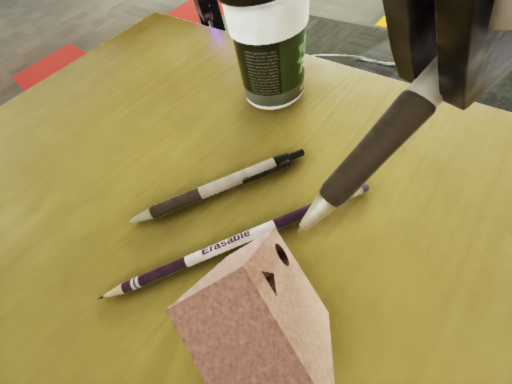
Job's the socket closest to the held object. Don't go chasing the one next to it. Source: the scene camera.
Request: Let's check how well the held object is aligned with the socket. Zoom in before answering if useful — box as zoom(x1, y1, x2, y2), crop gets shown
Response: zoom(250, 150, 380, 280)
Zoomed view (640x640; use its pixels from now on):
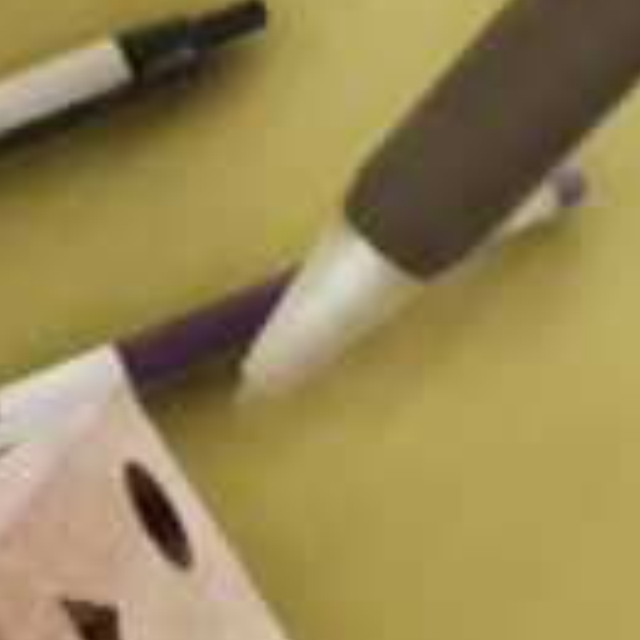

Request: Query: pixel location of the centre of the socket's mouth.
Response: (158, 514)

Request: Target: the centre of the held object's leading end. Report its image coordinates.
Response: (237, 405)

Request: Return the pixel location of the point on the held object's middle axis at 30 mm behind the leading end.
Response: (499, 116)

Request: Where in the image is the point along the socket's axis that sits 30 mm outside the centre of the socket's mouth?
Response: (515, 316)

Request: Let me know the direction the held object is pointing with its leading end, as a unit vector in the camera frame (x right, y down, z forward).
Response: [-0.50, 0.73, 0.46]

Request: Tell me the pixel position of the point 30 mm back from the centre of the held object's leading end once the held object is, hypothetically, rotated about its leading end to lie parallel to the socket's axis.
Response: (588, 204)

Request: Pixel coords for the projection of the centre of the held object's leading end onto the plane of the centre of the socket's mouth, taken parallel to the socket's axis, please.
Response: (145, 458)

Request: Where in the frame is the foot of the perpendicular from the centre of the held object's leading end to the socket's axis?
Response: (256, 460)

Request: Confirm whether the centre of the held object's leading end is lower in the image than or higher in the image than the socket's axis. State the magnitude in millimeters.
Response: Higher, 4.2 mm

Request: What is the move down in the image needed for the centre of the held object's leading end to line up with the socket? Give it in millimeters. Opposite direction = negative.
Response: +4.2

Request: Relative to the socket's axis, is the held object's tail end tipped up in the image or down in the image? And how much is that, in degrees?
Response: Up, 15°

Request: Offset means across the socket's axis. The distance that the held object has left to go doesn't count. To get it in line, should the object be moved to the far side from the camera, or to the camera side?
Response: To the camera side, 4.3 mm.

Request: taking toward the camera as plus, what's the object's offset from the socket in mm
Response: -4.3 mm

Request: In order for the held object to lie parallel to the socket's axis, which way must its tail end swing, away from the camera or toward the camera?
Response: Away

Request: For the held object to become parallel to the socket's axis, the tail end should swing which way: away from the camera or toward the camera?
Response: Away
